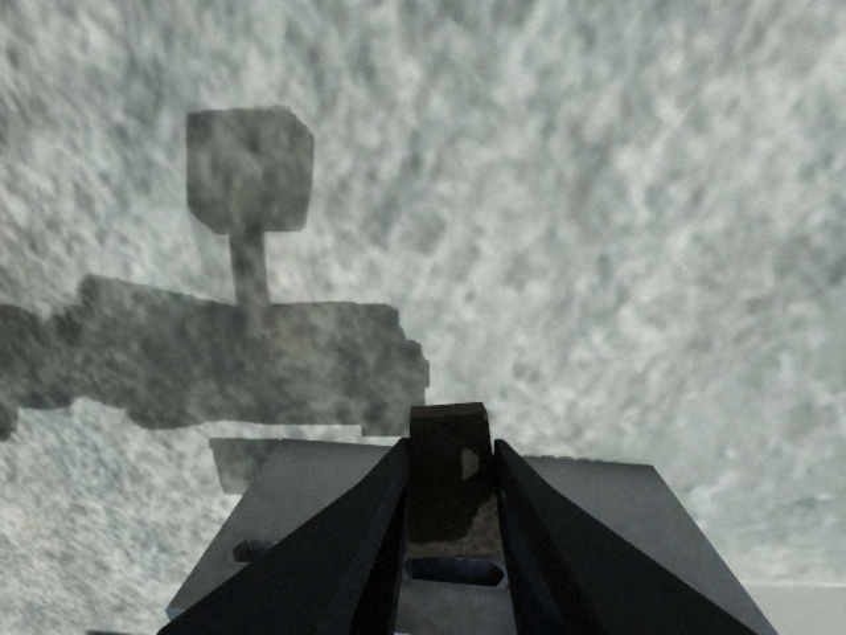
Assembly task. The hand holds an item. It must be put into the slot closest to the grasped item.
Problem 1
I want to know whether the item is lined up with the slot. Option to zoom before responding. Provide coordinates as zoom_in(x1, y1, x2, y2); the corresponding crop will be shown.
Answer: zoom_in(350, 365, 620, 635)
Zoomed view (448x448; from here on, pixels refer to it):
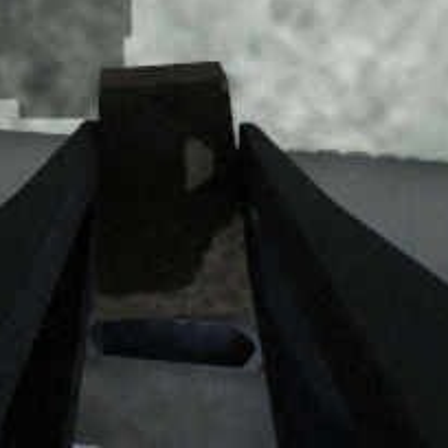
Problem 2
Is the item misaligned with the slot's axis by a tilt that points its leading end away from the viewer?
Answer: No
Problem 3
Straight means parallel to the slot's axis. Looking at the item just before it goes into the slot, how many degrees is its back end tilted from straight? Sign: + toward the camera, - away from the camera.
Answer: -9°
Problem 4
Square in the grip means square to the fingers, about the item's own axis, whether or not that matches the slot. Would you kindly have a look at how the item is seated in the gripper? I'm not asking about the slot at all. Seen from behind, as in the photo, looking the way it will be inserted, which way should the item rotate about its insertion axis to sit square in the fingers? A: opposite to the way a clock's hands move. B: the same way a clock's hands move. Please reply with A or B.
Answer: B
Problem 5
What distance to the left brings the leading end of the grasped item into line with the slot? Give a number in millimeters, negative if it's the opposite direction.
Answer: +0.3
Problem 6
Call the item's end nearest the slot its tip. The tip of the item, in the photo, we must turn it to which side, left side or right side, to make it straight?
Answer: left
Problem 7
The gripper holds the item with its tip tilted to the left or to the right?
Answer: The tip is tilted to the right.
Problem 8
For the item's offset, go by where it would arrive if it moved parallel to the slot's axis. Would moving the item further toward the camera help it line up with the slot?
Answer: Yes
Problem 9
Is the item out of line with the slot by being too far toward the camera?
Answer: No
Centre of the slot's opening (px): (171, 340)
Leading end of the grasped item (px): (175, 314)
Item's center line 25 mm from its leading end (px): (170, 213)
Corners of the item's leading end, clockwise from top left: (97, 316), (252, 307), (254, 312), (96, 321)
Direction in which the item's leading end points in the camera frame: [0.06, 0.98, 0.20]
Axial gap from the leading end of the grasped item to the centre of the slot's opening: 7.6 mm
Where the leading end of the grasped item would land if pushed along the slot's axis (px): (173, 337)
